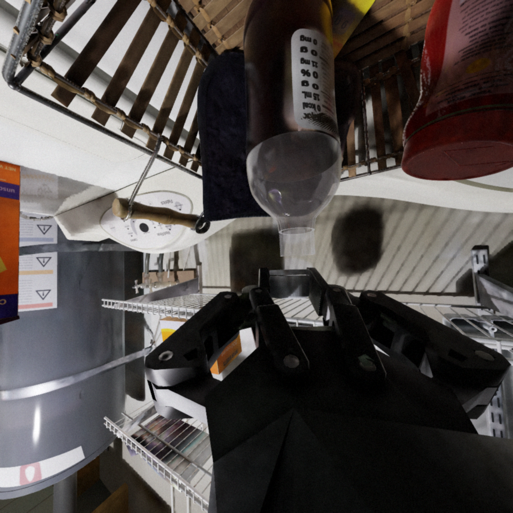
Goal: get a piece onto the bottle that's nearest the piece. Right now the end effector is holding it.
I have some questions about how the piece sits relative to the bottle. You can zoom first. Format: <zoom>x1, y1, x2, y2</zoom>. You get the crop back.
<zoom>230, 210, 330, 310</zoom>
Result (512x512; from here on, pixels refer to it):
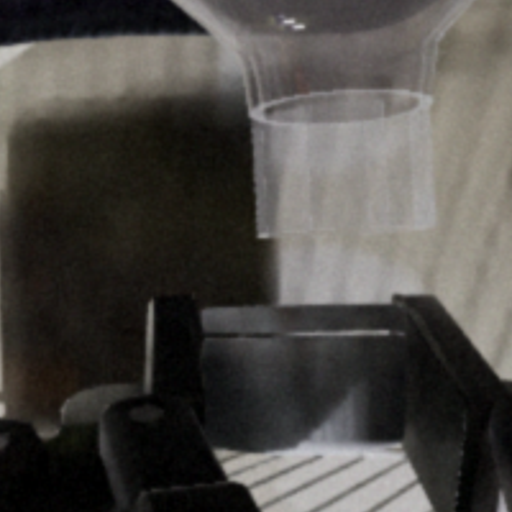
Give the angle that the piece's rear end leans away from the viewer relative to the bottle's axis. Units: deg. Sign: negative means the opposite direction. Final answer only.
-2.4
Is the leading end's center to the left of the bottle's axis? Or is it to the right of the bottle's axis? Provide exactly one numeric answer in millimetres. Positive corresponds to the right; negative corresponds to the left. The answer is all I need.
-6.6
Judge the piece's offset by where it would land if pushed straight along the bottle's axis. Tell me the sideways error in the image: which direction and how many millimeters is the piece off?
Left, 6.6 mm
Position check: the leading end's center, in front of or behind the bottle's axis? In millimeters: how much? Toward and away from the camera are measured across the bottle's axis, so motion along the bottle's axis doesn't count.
Can't tell exactly from this view: probably between 18.0 mm in front and 11.0 mm behind. I'd look again from closer, or from another side.
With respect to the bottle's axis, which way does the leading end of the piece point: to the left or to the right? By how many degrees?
right, 0.6 degrees
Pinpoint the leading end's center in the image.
(302, 306)
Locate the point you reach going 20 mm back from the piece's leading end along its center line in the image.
(307, 439)
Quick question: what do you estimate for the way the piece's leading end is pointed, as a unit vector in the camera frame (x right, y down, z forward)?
[-0.02, -1.00, 0.09]
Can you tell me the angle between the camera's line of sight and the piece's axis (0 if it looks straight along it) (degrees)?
88.8 degrees
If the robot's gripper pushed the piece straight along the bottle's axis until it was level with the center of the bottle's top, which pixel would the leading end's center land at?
(298, 237)
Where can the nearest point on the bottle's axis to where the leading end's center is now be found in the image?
(347, 306)
